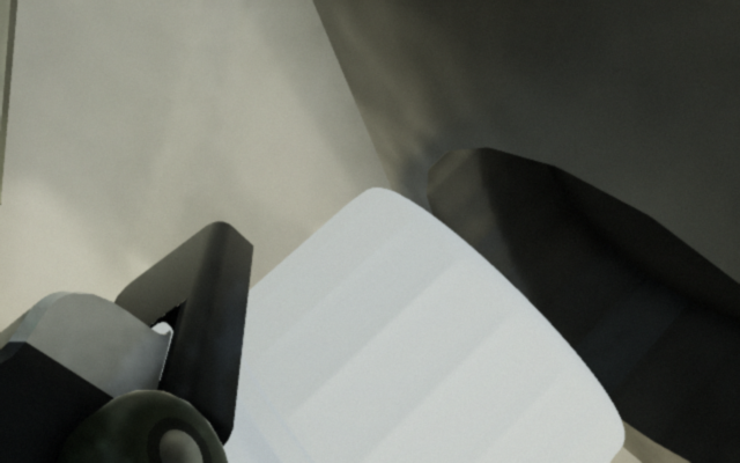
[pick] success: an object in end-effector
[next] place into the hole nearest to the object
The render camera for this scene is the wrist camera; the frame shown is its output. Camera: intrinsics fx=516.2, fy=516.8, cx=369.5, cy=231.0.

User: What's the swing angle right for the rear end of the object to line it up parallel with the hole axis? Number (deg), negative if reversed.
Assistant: 2
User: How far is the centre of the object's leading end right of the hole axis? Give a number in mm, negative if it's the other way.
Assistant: -12.2
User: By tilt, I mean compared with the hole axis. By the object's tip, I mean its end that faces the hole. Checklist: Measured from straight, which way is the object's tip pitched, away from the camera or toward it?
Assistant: The tip is pitched 5° toward the camera.
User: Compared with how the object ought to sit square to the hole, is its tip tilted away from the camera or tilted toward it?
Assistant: Toward it
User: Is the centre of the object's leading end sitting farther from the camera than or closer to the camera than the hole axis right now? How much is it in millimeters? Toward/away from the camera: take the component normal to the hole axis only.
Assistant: 17.9 mm farther
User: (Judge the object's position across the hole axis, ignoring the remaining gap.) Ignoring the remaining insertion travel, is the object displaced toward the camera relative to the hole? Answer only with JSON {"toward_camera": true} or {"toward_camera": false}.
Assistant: {"toward_camera": false}
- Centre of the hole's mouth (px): [585, 322]
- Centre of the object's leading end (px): [485, 305]
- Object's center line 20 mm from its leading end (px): [402, 386]
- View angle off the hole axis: 70°
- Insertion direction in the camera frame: [0.72, -0.67, 0.19]
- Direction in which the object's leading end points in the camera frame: [0.73, -0.67, 0.10]
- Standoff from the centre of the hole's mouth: 3.3 mm
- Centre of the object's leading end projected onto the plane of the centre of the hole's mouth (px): [498, 292]
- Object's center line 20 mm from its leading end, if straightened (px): [404, 388]
